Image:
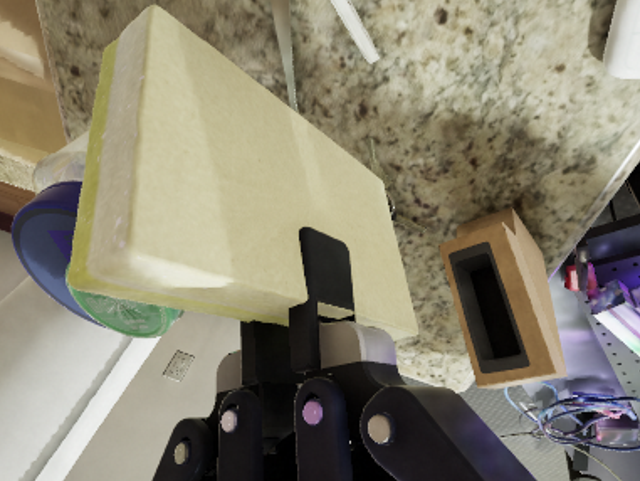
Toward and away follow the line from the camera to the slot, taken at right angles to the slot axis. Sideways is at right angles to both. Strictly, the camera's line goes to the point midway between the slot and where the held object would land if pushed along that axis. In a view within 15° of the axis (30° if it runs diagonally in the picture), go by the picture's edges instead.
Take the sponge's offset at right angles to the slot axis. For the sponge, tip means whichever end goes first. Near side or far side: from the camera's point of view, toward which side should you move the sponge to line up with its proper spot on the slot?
Far side
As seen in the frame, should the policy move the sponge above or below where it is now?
Above
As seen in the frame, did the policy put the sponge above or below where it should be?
Below
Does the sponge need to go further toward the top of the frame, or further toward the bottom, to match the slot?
Further toward the top
